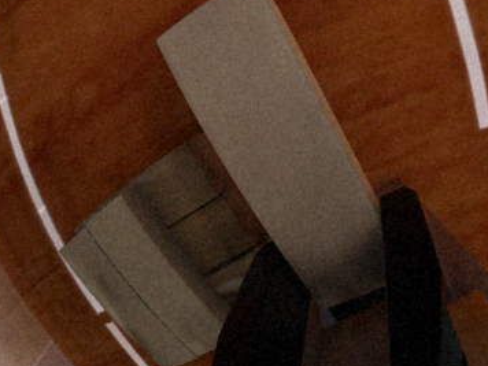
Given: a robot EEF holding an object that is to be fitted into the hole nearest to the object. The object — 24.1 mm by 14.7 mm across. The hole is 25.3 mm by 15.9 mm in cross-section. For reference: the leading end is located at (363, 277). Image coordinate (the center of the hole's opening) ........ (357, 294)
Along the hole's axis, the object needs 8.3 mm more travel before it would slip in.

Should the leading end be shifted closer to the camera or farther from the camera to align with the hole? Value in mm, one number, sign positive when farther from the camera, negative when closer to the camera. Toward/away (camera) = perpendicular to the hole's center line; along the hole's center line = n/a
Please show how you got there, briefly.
Leading end at (363, 277), hole at (357, 294)
Gap along the axis ≈ 8.3 mm
Pushed straight in, it lands at (375, 298)
Its miss has a component of 12.8 px closer to the camera
Scale that way ≈ 2.1 px/mm
Offset = 12.8 / 2.1 = 6.1 mm
So: 6.1
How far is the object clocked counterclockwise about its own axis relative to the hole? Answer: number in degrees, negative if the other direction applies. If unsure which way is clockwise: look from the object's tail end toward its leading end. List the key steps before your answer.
Across its leading end, its midline runs from (323, 293) to (405, 260)
Matched to the hole, that would run from (324, 296) to (403, 256)
So it's rolled about 8° clockwise
So: -8
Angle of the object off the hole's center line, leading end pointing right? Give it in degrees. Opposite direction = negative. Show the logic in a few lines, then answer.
Leading end at (363, 277)
50 mm back along its center line: (263, 106)
If it were straight, that would be at (266, 105)
The difference has a component of 3.2 px left
At about 4.63 px/mm, that's 3.2 / 4.63 = 0.7 mm
Its tail end leans asin(0.7 / 50) = 1° that way, so its leading end points right
So: 1
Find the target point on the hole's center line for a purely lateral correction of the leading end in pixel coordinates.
(345, 274)
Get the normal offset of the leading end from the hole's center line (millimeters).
7.2 mm
